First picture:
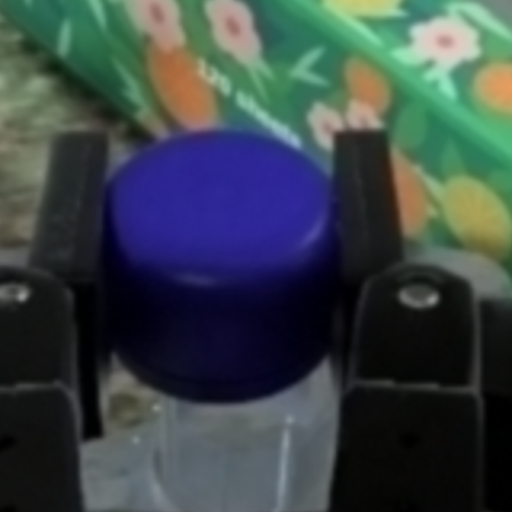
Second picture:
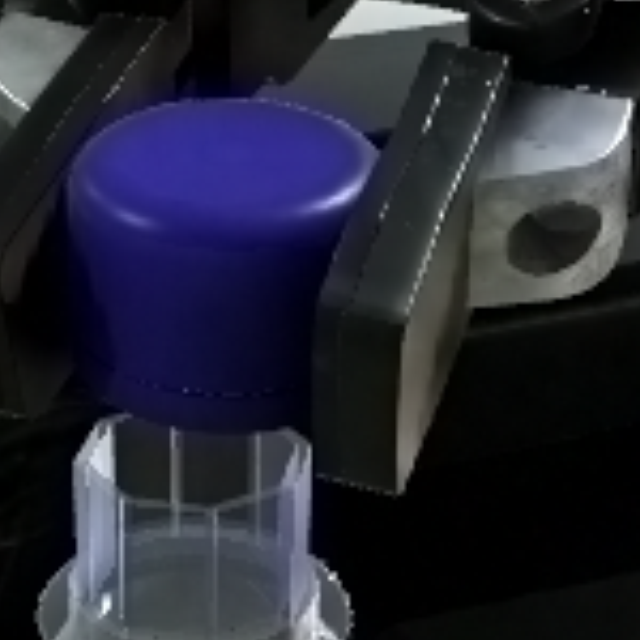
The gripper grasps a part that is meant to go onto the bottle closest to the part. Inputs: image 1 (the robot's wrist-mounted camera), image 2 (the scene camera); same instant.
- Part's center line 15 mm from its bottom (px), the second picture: (228, 208)
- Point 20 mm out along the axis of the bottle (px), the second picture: (193, 267)
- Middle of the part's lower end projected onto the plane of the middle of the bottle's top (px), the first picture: (219, 378)
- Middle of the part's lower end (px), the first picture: (222, 317)
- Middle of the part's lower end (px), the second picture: (224, 350)
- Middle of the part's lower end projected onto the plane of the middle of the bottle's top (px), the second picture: (223, 465)
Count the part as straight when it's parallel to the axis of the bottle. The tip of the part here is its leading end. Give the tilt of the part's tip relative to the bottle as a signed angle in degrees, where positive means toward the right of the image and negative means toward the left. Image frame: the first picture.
+3°
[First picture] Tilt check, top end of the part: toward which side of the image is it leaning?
Left
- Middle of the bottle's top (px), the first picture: (247, 388)
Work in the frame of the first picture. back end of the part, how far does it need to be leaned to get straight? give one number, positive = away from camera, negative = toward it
-5°
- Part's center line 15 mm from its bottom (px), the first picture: (219, 229)
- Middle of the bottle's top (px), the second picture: (193, 452)
